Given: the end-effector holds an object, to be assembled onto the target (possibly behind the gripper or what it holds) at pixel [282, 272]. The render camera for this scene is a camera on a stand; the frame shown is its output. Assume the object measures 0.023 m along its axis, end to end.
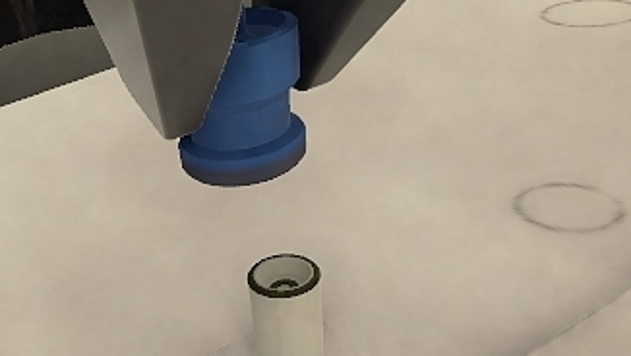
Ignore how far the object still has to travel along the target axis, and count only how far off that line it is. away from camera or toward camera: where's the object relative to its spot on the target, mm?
away from camera, 6.6 mm

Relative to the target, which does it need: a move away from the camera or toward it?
toward

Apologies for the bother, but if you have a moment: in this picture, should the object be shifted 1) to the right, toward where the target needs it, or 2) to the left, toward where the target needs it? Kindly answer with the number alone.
1
